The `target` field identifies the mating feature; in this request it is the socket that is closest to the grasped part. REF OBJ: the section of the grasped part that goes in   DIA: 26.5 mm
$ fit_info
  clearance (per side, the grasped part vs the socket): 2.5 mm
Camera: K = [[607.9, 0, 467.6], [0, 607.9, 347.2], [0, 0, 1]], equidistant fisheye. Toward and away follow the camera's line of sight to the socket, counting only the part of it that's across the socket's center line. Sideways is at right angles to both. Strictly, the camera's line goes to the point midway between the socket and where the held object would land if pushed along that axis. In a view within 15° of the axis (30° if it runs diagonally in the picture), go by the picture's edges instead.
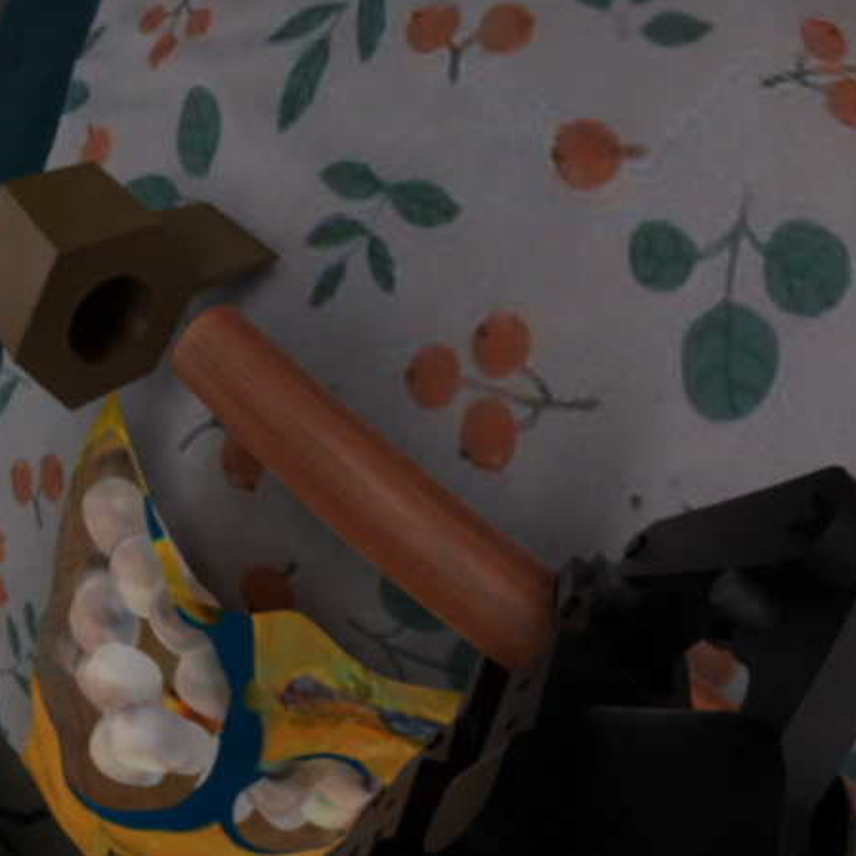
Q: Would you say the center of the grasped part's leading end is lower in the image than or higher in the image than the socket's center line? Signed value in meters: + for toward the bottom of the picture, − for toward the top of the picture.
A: -0.0158
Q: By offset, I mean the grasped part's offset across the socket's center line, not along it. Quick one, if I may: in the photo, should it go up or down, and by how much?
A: Down, 15.8 mm
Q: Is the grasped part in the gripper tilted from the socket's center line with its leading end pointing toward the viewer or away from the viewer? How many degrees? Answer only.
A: 7 degrees toward
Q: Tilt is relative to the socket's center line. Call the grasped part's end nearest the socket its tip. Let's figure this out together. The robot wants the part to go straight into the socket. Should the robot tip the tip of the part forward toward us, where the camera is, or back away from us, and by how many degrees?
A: Back away from us, 7 degrees.
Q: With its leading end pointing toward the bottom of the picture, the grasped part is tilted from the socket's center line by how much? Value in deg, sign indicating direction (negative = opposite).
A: -1
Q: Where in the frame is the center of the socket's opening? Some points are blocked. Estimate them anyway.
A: x=112, y=321
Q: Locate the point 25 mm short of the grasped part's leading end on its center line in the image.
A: x=264, y=396
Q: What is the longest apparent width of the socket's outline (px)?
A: 101
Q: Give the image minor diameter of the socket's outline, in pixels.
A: 68
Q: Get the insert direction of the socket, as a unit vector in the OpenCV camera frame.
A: [-0.79, -0.55, 0.27]
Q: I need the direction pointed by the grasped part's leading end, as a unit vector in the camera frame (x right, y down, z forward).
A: [-0.78, -0.61, 0.15]
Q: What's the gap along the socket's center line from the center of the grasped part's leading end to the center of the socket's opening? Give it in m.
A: 0.0303 m
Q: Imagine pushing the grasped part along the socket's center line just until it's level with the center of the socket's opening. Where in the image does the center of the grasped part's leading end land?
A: x=149, y=286
